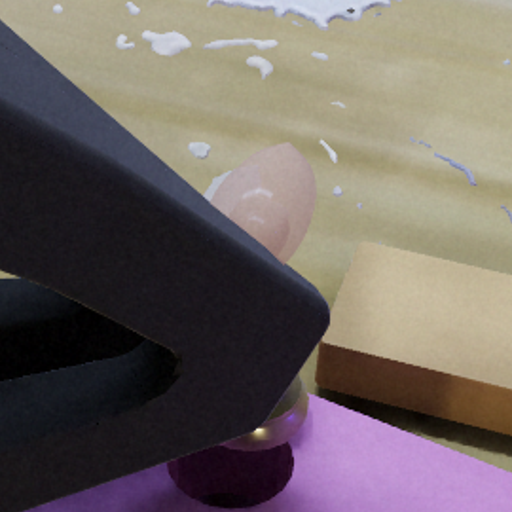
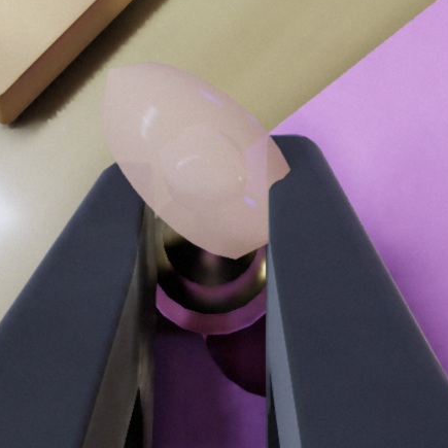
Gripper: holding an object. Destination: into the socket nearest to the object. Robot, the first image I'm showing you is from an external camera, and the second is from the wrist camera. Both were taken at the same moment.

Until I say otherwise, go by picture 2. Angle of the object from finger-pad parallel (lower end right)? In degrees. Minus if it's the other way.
0
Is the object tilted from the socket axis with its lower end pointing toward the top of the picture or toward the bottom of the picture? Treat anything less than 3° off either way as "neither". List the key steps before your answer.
Lower end at (213, 260)
20 mm back along its center line: (205, 180)
If it were straight, that would be at (204, 174)
The difference has a component of 5.8 px toward the bottom of the picture
At about 14.95 px/mm, that's 5.8 / 14.95 = 0.4 mm
Its back end leans asin(0.4 / 20) = 1° that way, so its lower end points toward the top of the picture
So: neither
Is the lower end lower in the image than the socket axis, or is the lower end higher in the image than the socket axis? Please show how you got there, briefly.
Lower end at (213, 260), socket at (279, 316)
Gap along the axis ≈ 0.3 mm
Pushed straight in, it lands at (213, 261)
Its miss has a component of 56.2 px toward the top of the picture
Scale that way ≈ 13.42 px/mm
Offset = 56.2 / 13.42 = 4.2 mm
So: Higher
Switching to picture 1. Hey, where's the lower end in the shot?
(248, 409)
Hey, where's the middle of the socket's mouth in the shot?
(230, 459)
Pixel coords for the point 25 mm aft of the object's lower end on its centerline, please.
(258, 203)
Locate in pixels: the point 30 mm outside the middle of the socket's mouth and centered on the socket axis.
(246, 203)
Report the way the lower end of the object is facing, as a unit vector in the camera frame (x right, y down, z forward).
[-0.02, 0.68, 0.73]
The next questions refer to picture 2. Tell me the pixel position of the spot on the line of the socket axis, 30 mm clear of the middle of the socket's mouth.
(284, 188)
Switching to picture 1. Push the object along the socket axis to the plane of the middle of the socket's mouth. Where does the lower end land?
(248, 411)
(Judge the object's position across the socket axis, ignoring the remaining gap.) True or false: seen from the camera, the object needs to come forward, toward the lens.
True
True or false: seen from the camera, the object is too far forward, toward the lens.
False
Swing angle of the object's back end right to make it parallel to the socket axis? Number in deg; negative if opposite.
1
